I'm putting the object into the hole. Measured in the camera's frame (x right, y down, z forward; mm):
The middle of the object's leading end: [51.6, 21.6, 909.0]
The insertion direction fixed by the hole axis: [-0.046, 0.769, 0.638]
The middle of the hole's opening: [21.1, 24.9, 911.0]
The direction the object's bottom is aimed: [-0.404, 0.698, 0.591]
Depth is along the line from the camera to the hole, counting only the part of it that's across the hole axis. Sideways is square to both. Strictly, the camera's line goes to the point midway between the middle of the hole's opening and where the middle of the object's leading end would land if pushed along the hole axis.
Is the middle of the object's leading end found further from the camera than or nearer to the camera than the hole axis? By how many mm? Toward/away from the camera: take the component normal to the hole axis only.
further, 3 mm

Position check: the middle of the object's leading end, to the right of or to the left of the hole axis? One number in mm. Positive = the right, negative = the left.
+30

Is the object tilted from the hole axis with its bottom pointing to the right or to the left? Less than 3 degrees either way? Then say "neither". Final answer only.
left
